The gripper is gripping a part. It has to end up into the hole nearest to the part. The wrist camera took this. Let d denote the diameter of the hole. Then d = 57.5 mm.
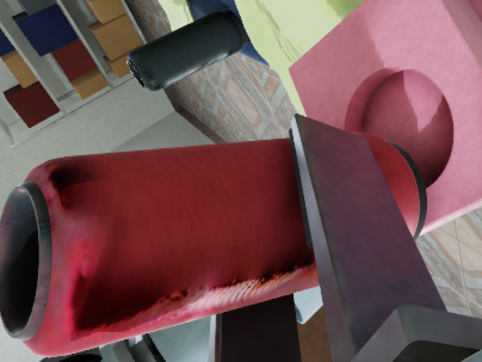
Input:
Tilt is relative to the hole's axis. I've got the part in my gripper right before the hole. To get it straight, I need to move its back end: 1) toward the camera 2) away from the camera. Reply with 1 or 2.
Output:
1
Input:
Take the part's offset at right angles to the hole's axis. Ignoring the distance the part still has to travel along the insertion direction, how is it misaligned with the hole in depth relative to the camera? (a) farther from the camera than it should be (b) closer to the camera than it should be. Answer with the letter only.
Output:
a
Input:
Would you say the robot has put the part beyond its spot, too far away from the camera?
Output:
Yes
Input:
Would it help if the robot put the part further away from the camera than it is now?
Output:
No
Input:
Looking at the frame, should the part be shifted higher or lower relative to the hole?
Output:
Higher
